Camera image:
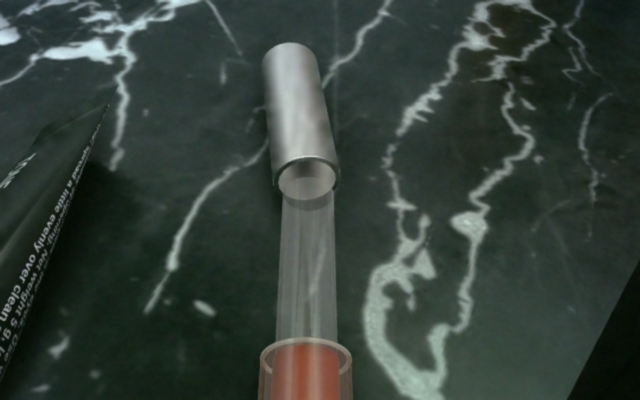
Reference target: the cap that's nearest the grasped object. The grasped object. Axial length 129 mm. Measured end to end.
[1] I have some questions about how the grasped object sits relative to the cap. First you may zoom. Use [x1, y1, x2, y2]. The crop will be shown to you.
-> [200, 130, 420, 350]
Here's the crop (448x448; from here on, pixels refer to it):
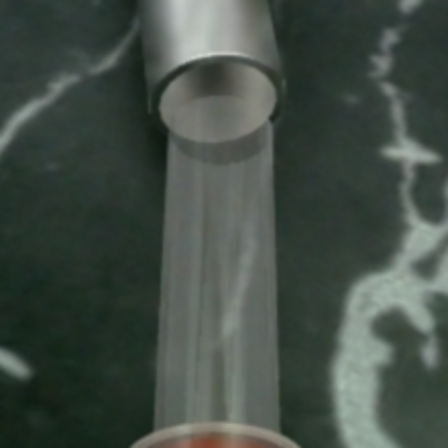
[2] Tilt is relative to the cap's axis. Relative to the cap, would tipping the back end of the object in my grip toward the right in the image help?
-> Yes
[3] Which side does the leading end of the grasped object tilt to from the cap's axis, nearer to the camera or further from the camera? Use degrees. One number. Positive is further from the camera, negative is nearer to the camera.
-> +1
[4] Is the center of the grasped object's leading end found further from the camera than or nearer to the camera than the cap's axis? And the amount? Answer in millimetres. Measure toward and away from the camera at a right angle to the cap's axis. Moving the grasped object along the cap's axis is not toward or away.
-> 2.1 mm further
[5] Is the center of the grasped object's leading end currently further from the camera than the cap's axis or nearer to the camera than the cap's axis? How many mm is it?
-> 2.1 mm further
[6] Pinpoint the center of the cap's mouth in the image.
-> (218, 103)
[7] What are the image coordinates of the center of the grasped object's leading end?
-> (220, 130)
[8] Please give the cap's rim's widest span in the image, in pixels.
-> 117
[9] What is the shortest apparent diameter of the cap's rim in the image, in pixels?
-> 79
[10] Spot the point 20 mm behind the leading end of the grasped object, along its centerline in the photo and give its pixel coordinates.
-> (218, 295)
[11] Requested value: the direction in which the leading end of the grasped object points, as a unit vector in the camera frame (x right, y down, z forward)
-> [0.00, -0.75, 0.66]
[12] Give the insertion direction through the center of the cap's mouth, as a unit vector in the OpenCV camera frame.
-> [-0.13, -0.75, 0.65]
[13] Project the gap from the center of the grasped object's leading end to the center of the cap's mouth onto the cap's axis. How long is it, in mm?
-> 1.8 mm
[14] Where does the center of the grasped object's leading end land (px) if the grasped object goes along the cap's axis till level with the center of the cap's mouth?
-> (218, 117)
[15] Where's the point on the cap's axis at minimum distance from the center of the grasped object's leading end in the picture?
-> (220, 117)
